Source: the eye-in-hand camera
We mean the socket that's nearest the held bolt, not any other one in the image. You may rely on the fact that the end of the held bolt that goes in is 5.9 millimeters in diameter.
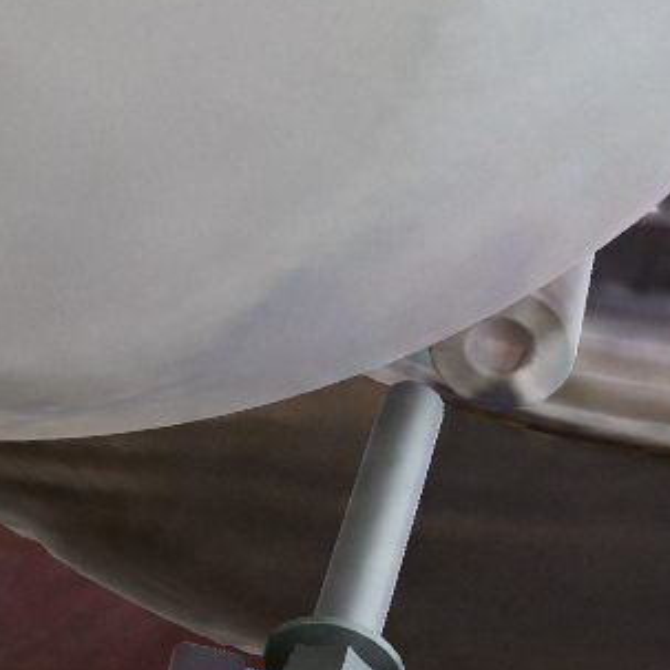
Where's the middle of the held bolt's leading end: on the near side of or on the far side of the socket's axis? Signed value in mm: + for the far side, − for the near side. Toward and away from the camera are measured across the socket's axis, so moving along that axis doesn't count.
-2.0

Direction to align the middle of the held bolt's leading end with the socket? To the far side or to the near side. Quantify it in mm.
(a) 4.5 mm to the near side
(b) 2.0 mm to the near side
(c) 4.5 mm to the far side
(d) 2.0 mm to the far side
d

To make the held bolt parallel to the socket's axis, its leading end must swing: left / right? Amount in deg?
left, 2 deg

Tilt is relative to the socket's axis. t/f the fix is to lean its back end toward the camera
true

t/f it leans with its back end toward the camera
false
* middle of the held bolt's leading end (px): (414, 400)
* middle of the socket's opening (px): (500, 348)
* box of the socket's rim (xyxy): [468, 320, 532, 375]
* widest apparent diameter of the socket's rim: 64 px
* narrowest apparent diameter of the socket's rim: 55 px
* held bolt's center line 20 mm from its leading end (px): (370, 548)
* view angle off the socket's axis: 30 deg
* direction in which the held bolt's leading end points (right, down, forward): [0.26, -0.64, 0.72]

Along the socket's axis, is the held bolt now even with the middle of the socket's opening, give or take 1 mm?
no
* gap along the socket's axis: 16.9 mm
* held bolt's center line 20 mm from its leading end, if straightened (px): (383, 516)
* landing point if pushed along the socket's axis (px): (436, 315)
